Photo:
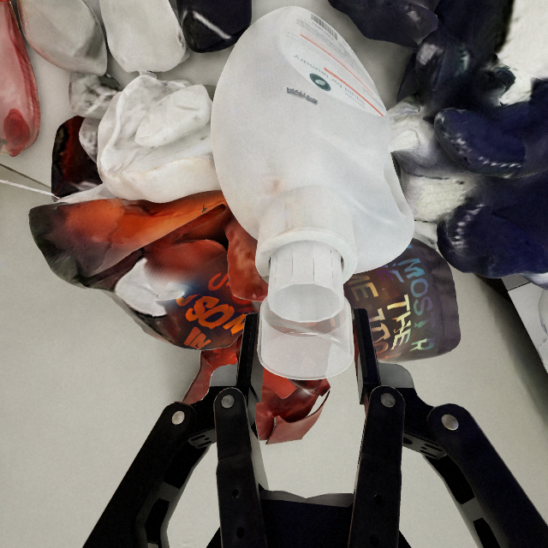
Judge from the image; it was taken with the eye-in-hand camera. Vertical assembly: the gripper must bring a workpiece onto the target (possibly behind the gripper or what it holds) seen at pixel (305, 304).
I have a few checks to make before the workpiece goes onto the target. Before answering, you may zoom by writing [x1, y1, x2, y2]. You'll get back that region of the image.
[230, 230, 380, 380]
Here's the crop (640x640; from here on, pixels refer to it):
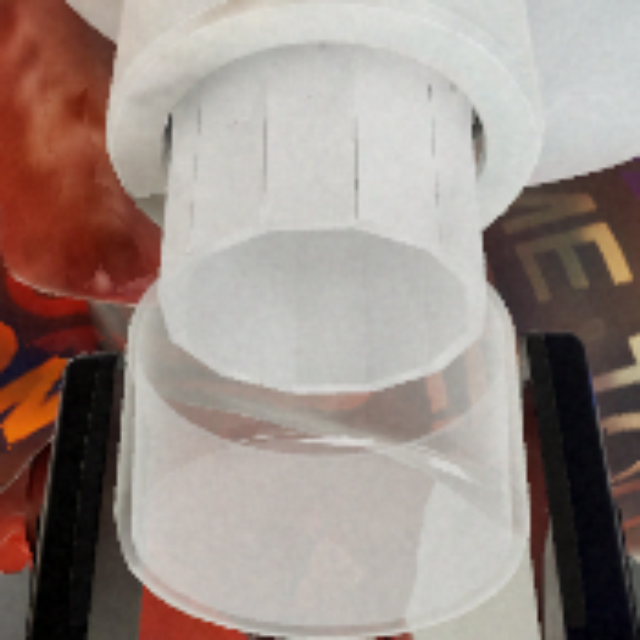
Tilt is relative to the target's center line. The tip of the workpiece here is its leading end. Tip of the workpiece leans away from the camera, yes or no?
Yes
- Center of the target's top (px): x=322, y=314
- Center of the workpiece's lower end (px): x=318, y=352
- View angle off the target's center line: 58 degrees
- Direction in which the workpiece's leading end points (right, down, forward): [0.06, -0.72, 0.69]
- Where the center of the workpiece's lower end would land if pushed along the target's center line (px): x=318, y=316
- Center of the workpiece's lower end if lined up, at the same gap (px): x=322, y=351
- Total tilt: 6 degrees
